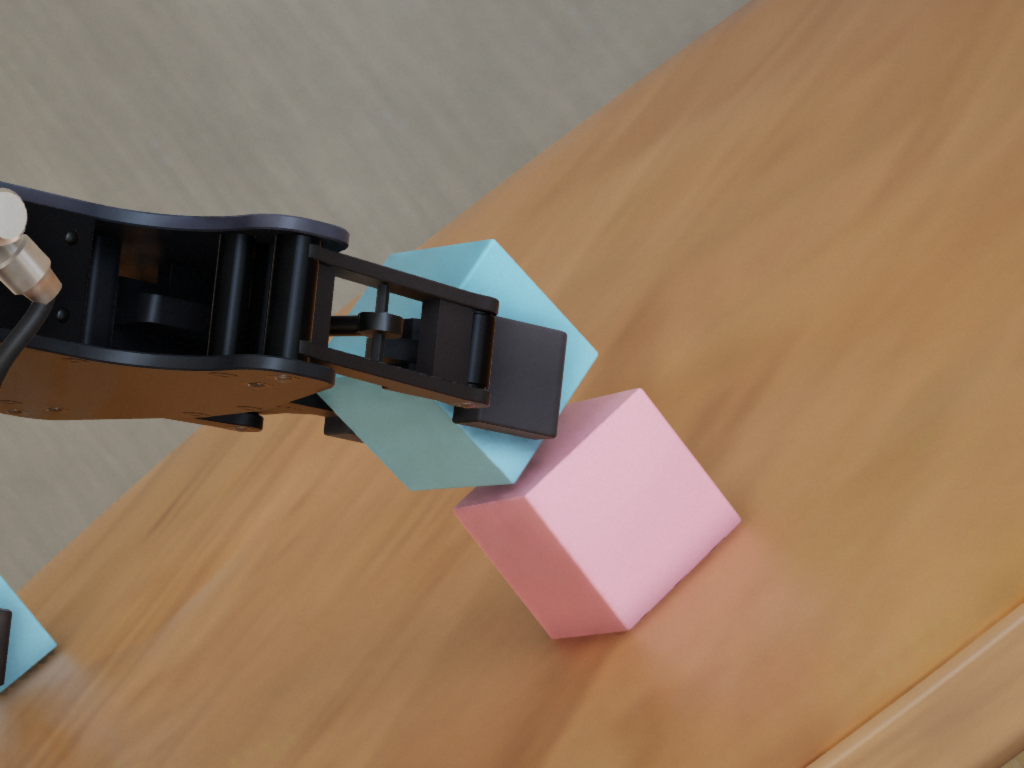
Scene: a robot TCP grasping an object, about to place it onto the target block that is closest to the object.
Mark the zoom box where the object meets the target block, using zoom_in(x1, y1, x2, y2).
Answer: zoom_in(350, 220, 730, 600)
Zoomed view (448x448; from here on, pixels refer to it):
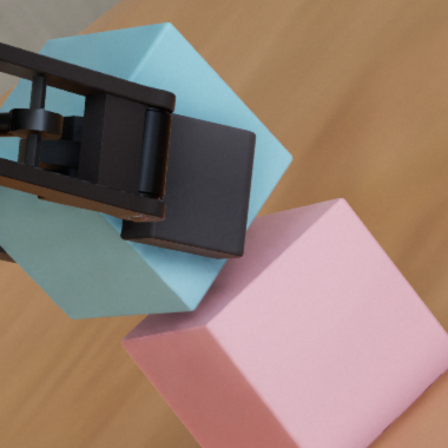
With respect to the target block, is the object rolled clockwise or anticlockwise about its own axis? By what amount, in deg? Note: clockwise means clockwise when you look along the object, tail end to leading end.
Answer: 7° anticlockwise
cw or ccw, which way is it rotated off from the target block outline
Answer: ccw
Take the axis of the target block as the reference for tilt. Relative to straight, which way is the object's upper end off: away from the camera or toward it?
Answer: Its upper end is off toward the camera.
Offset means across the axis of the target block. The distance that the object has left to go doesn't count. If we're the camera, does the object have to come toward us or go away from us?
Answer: toward us
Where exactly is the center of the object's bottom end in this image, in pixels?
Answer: (182, 240)
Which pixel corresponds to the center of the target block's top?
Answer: (229, 269)
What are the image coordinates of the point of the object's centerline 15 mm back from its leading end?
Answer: (119, 173)
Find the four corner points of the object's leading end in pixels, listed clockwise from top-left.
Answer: (171, 171), (296, 157), (195, 313), (71, 321)
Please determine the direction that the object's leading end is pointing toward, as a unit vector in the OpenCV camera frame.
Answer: [0.62, 0.66, 0.43]
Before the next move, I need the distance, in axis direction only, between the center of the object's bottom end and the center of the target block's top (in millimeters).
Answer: 6.4
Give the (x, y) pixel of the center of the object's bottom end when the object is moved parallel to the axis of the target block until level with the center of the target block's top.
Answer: (208, 273)
